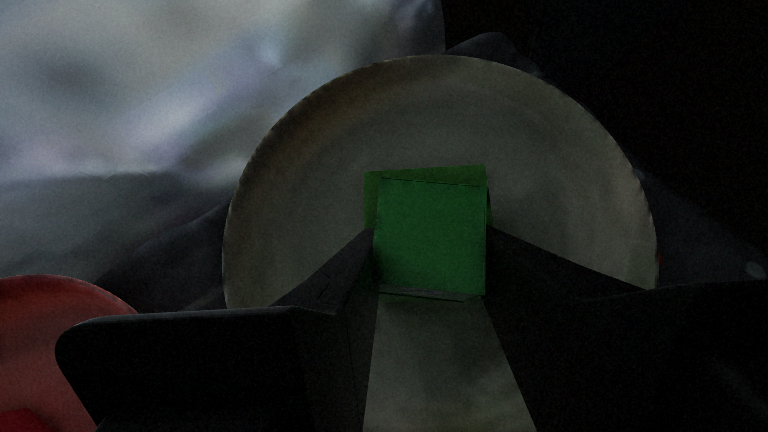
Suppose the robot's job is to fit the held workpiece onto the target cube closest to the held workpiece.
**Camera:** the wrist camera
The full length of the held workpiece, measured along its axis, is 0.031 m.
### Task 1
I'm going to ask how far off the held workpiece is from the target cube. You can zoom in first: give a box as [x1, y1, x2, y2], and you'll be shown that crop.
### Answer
[310, 70, 610, 370]
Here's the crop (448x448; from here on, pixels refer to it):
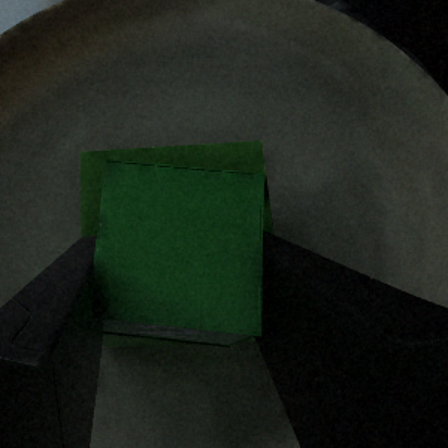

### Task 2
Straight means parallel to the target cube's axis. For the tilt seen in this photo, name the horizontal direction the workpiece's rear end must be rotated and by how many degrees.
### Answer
Left, 4°

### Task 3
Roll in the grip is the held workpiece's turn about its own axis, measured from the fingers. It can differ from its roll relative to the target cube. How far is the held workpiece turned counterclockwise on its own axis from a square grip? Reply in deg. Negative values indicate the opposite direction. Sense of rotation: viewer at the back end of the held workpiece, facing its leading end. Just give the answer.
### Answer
-9

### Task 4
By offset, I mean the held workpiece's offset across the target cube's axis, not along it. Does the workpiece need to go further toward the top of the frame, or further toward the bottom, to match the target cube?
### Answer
Further toward the top

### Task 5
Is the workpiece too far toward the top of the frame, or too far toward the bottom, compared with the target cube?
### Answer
Too far toward the bottom

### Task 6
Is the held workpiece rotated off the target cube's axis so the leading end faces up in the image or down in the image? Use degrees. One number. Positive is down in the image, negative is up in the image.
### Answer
-1

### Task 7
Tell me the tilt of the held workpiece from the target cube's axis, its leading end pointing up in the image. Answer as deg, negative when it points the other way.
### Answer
1

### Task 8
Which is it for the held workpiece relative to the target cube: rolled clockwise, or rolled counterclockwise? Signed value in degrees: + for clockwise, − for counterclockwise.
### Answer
8
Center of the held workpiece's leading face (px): (167, 275)
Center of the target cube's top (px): (175, 231)
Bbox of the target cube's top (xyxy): [80, 139, 287, 332]
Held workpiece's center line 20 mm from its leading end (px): (174, 255)
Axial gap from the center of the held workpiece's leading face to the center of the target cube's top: 4 mm
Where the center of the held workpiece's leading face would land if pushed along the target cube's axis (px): (167, 278)
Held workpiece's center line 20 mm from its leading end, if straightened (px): (167, 254)
